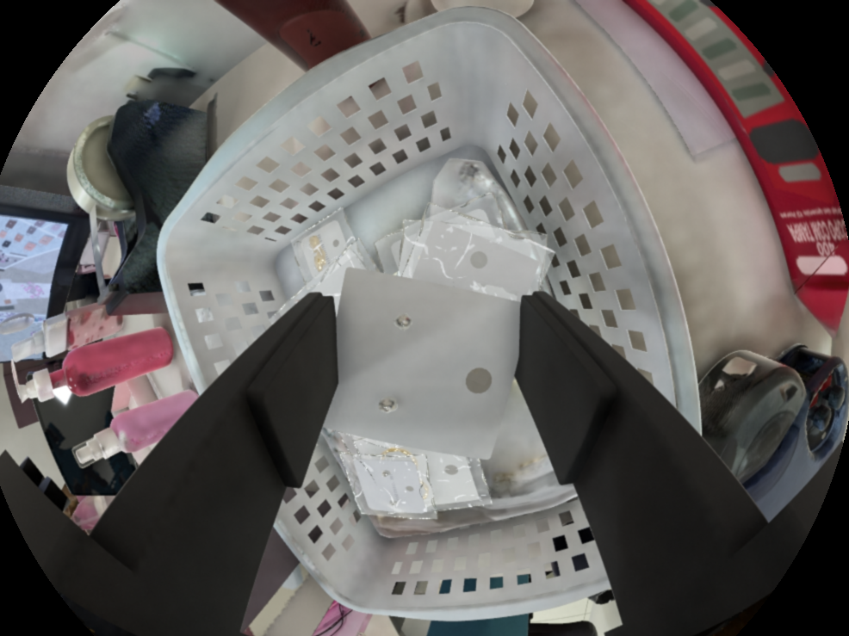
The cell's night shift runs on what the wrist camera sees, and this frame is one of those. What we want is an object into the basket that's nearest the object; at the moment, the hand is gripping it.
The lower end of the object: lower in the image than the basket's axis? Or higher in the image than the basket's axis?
higher

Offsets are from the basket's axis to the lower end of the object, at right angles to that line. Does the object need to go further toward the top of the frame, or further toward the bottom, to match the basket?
Further toward the bottom

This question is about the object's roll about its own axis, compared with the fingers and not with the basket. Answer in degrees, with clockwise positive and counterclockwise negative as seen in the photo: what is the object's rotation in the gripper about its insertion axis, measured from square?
+12°

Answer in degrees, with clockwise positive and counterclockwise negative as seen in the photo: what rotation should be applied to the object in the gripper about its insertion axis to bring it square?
-12°

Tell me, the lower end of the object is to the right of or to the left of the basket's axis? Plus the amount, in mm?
right, 13.5 mm

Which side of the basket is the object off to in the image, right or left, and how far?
Right, 13.5 mm

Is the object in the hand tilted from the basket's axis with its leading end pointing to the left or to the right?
left

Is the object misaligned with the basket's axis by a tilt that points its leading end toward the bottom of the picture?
yes

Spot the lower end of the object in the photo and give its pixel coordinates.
(421, 369)

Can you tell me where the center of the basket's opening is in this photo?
(389, 412)

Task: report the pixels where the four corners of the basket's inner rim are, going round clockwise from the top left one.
(163, 243), (481, 15), (673, 551), (348, 603)

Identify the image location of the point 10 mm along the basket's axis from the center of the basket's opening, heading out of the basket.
(378, 426)

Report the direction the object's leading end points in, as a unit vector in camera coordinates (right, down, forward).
[0.03, -0.08, 1.00]

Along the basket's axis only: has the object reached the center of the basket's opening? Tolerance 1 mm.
no

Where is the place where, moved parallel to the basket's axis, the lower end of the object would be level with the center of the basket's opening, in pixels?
(431, 357)

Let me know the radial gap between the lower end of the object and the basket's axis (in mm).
23.5 mm
